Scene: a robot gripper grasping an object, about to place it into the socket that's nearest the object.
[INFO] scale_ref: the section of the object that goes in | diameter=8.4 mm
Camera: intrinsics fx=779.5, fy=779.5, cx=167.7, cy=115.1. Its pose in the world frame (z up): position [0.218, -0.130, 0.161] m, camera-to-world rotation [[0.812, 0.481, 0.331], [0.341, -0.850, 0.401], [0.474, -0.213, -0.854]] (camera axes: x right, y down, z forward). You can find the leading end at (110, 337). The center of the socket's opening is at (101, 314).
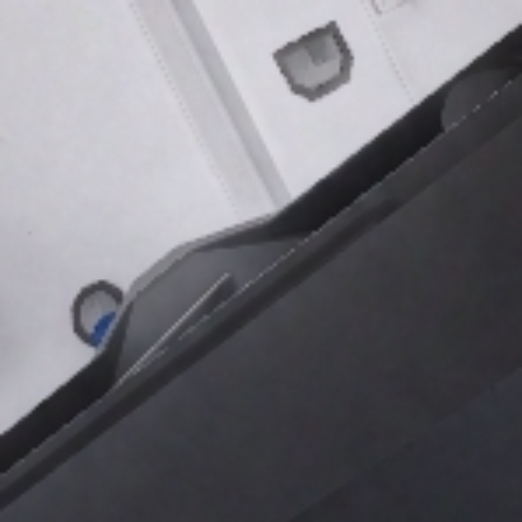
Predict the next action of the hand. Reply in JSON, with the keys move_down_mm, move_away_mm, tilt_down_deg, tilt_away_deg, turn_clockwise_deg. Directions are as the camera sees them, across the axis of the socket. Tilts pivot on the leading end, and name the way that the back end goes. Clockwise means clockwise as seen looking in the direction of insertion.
{"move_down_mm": -4.1, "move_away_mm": 0.0, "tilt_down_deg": 12, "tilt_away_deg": -9, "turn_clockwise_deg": 0}

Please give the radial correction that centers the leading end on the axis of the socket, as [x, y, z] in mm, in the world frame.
[-1.4, 3.9, 0.0]

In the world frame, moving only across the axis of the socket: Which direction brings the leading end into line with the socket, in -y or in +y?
+y

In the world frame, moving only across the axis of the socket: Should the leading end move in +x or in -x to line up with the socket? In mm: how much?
1 mm -x

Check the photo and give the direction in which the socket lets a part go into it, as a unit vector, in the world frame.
[0.00, 0.00, -1.00]

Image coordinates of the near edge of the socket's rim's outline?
(80, 313)

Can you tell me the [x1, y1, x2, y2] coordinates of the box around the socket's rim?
[80, 291, 121, 337]

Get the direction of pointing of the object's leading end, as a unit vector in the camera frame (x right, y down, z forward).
[-0.60, 0.38, 0.70]

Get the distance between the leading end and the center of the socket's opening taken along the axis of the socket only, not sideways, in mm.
5

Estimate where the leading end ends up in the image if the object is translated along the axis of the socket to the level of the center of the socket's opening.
(99, 336)
